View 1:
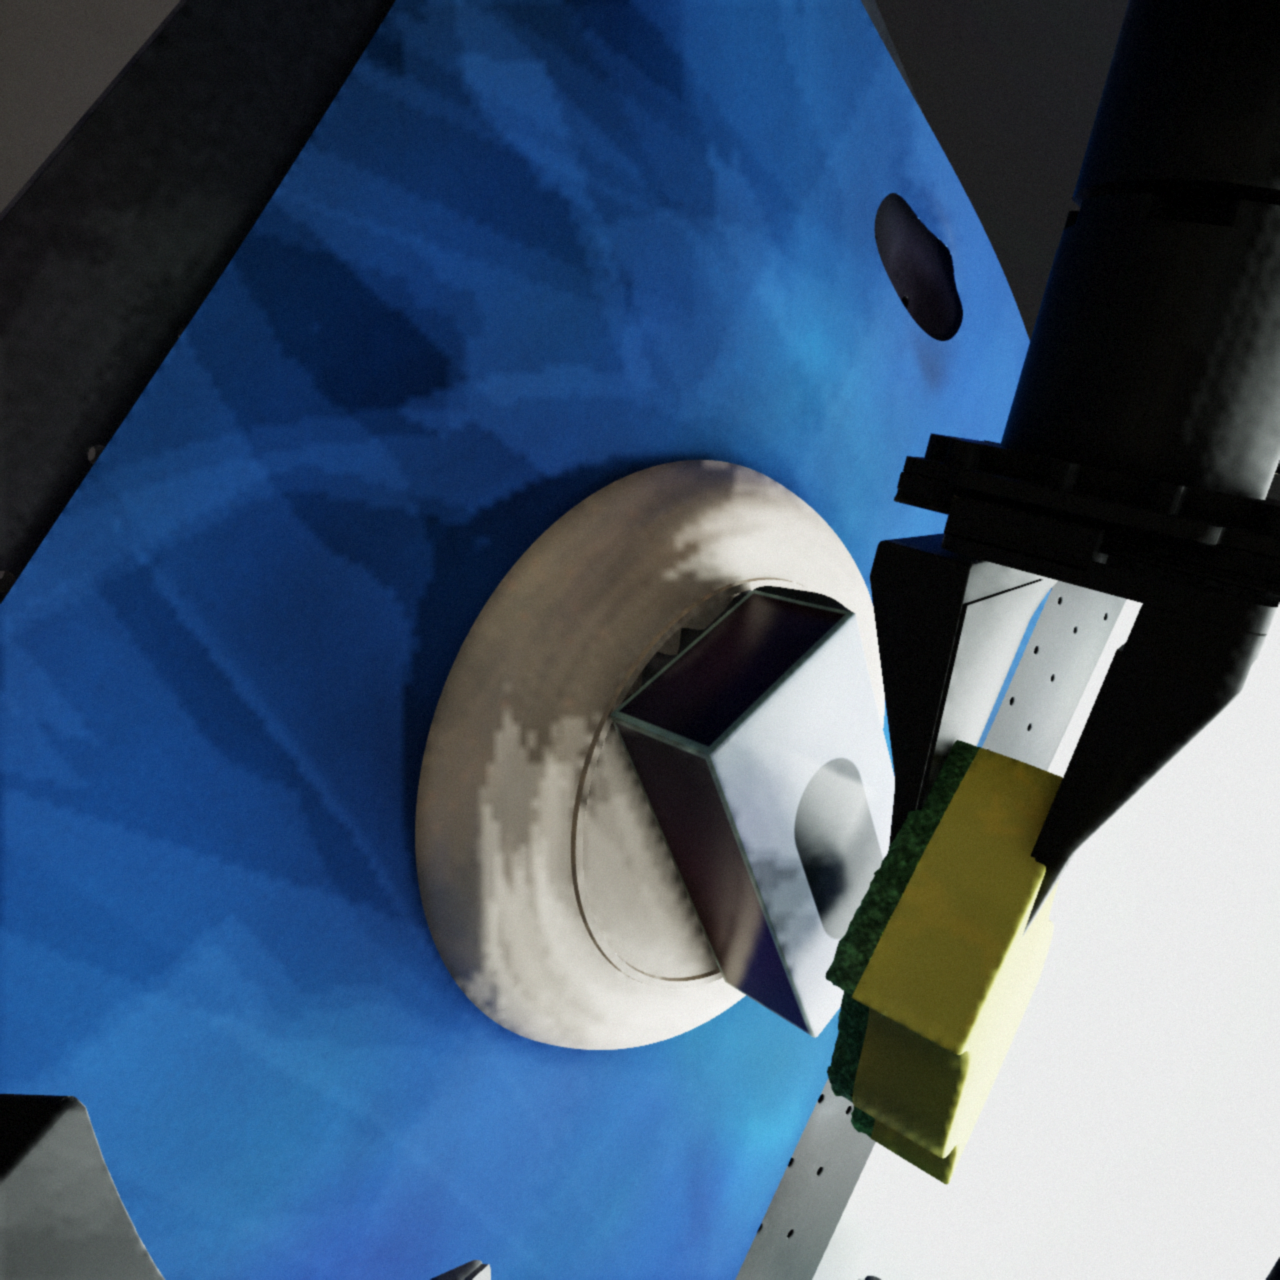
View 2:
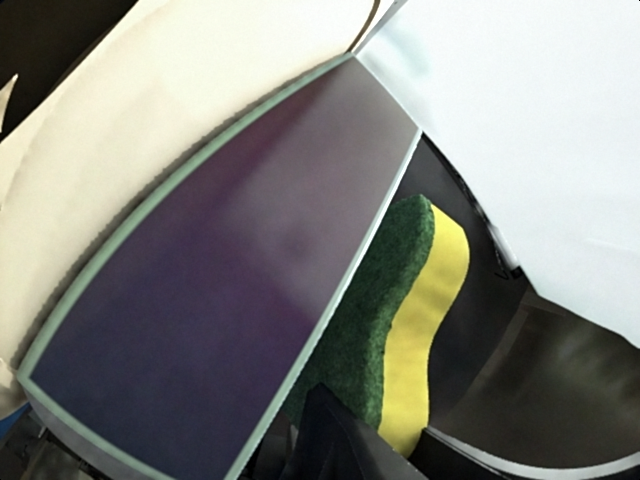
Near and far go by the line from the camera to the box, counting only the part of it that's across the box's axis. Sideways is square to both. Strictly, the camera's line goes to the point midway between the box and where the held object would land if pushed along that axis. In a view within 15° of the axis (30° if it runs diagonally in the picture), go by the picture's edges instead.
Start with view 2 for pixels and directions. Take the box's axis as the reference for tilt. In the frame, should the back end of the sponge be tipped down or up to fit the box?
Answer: down

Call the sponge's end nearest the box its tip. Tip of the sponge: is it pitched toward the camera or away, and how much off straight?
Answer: Away, 2°

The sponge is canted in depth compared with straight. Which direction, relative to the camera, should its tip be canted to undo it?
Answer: Toward the camera

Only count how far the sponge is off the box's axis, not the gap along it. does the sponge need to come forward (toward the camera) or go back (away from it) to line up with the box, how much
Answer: forward, 18.8 mm
